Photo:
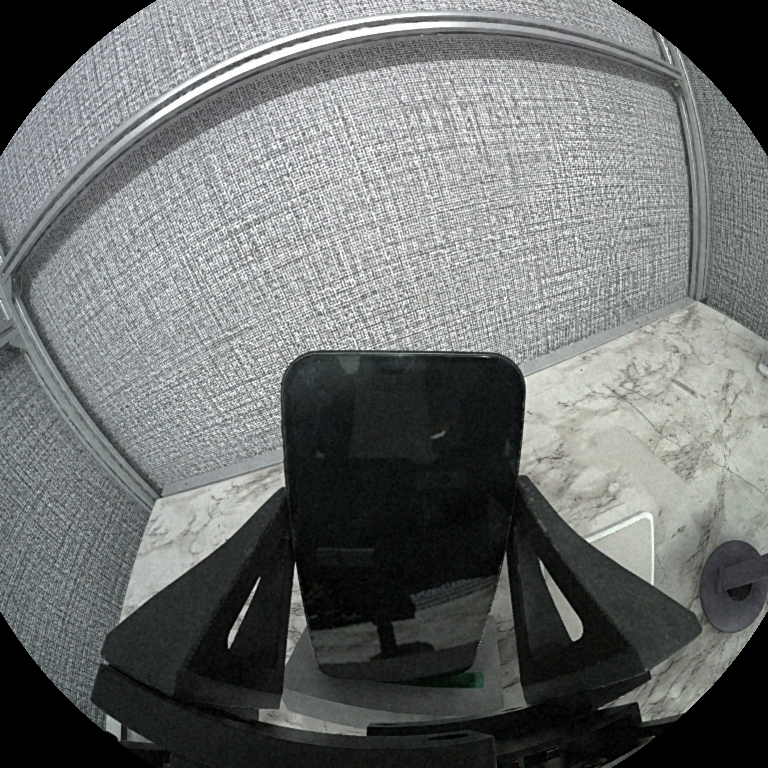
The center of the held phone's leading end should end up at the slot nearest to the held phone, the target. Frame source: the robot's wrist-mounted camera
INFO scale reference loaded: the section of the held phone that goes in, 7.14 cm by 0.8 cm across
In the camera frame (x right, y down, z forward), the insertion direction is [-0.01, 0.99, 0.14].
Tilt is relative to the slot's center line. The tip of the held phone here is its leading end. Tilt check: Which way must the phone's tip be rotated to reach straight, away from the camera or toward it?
The tip must be rotated 3.3° away from the camera.

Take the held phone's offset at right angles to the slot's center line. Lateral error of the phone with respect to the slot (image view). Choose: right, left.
Left

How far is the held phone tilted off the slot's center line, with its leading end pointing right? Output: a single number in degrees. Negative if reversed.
+0.8

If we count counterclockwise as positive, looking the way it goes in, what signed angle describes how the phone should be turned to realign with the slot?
-10.0°
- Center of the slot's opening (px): x=399, y=676
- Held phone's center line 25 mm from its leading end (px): x=397, y=648
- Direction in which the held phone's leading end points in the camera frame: [-0.01, 1.00, 0.08]
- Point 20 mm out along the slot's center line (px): x=401, y=658
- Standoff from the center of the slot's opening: 1 mm
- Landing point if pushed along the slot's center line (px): x=395, y=676
